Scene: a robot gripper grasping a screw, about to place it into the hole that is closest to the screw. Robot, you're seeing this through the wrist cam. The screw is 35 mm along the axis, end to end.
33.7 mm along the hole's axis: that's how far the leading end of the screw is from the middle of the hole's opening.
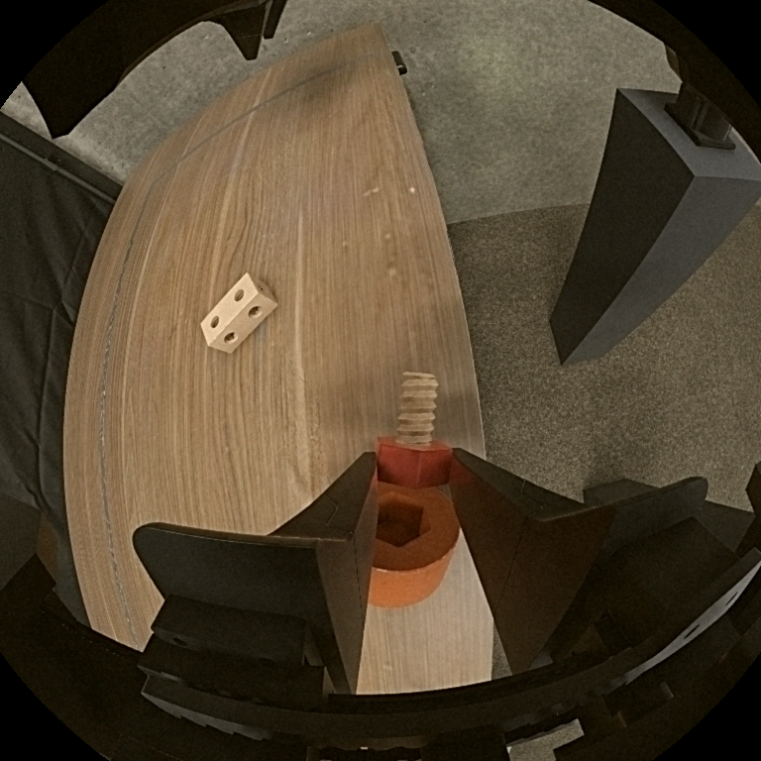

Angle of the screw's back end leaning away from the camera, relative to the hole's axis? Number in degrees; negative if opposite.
25

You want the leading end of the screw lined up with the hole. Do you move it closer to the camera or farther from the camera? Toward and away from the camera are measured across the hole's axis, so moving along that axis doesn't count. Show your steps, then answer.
Leading end at [409, 477], hole at [395, 517]
Gap along the axis ≈ 33.7 mm
Pushed straight in, it lands at [400, 537]
Its miss has a component of 19.4 px closer to the camera
Scale that way ≈ 1.79 px/mm
Offset = 19.4 / 1.79 = 10.8 mm
So: farther

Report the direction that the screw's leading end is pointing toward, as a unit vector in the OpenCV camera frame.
[-0.10, 0.99, -0.01]

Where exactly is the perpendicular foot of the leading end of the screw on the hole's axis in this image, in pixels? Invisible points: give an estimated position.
[403, 456]
